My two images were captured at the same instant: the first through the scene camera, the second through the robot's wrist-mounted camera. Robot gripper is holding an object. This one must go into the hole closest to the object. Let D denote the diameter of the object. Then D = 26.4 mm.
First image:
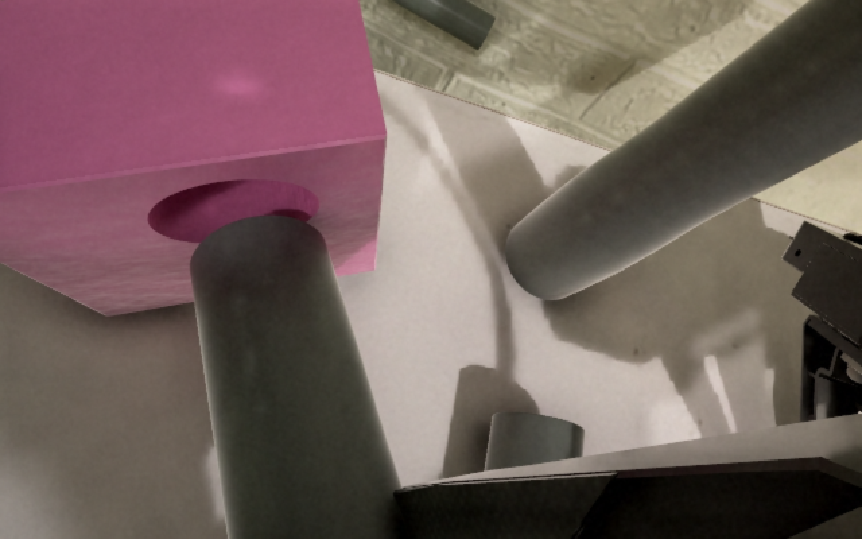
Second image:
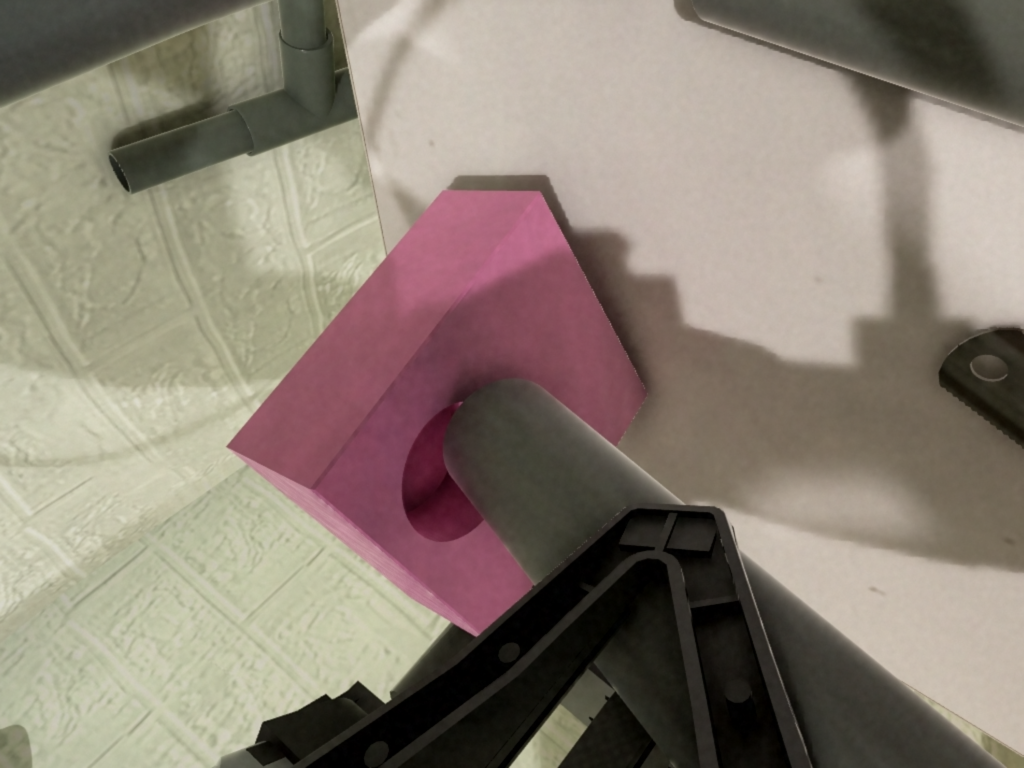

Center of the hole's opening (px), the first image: (237, 214)
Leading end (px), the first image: (260, 261)
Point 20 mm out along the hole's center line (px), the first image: (252, 320)
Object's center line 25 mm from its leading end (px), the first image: (285, 369)
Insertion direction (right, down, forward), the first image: [-0.21, -0.95, 0.24]
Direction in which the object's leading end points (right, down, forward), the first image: [-0.33, -0.77, 0.55]
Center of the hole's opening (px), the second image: (459, 471)
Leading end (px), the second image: (501, 436)
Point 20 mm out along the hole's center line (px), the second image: (529, 498)
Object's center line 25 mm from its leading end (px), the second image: (561, 498)
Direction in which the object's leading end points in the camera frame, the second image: [-0.44, -0.38, 0.81]
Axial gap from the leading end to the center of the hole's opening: 6.4 mm
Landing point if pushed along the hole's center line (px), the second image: (480, 429)
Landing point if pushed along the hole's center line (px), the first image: (256, 230)
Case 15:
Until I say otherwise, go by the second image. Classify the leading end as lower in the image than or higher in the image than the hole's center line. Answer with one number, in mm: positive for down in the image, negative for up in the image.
-9.8
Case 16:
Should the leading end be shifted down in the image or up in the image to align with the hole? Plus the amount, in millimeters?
Down, 9.8 mm
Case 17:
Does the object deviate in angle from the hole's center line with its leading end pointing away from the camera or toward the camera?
Away
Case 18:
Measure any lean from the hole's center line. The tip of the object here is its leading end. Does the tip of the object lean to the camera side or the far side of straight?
It leans to the far side, by 14°.
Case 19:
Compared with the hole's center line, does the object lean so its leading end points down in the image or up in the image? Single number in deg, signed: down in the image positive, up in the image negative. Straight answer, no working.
-17
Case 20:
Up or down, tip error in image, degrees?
Up 17°
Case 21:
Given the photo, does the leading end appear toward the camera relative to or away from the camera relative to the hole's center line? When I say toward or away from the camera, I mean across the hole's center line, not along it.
Away
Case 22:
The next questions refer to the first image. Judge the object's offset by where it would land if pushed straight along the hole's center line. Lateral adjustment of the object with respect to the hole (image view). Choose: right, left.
Left
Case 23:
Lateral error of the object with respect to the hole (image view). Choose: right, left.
Right
